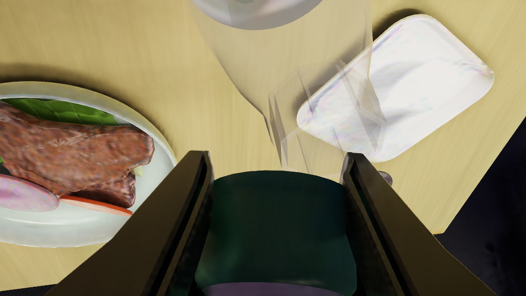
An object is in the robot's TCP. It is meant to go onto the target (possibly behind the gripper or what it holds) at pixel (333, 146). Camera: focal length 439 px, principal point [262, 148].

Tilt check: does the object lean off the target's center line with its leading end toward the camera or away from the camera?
toward
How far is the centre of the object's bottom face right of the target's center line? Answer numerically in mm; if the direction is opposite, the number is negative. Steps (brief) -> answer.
Leading end at [278, 203], target at [333, 146]
Gap along the axis ≈ 10.4 mm
Pushed straight on, it lands at [269, 164]
Its miss has a component of 66.1 px left
Scale that way ≈ 4.54 px/mm
Offset = 66.1 / 4.54 = 14.6 mm
Final answer: -14.6
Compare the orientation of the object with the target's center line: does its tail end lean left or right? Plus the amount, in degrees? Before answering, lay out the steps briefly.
Leading end at [278, 203]
10 mm back along its center line: [276, 251]
If it were straight, that would be at [288, 246]
The difference has a component of 13.9 px left
At about 5.12 px/mm, that's 13.9 / 5.12 = 2.7 mm
Its tail end leans asin(2.7 / 10) = 16° that way, so its leading end points right
Final answer: left, 16°
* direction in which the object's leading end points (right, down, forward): [0.06, -0.88, 0.47]
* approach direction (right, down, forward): [-0.17, -0.75, 0.64]
